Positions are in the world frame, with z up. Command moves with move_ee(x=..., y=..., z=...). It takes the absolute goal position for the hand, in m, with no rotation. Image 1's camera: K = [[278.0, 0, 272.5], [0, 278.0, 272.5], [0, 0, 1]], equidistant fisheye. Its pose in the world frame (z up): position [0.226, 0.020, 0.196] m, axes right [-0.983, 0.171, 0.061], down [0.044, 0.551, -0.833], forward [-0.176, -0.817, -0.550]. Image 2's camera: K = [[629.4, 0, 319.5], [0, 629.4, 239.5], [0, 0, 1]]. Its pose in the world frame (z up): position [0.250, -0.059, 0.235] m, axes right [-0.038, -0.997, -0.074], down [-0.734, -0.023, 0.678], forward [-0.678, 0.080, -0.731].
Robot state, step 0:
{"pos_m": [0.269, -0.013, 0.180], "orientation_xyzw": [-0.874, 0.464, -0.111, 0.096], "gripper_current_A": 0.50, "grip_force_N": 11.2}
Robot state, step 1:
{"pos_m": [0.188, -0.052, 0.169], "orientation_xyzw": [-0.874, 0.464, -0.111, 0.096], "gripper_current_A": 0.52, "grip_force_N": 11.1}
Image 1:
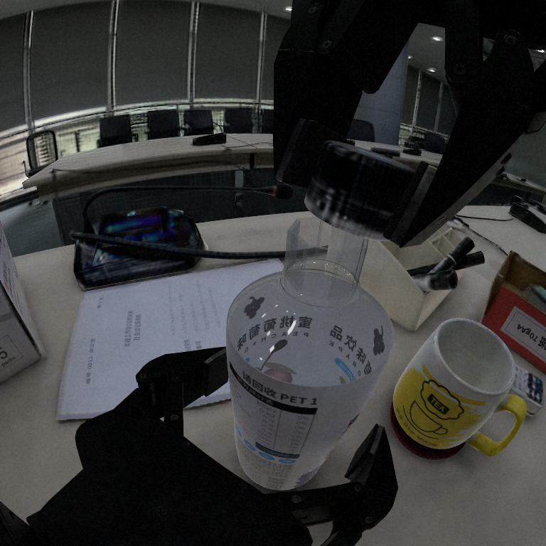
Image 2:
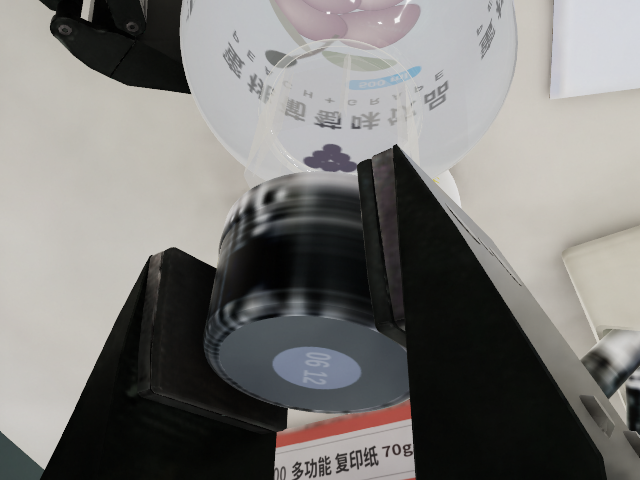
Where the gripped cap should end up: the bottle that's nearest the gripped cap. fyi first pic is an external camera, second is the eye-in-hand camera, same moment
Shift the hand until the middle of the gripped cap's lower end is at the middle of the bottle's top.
move_ee(x=0.195, y=-0.052, z=0.163)
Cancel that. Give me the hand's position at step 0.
[0.269, -0.013, 0.180]
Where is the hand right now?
[0.188, -0.052, 0.169]
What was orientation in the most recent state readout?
[-0.874, 0.464, -0.111, 0.096]
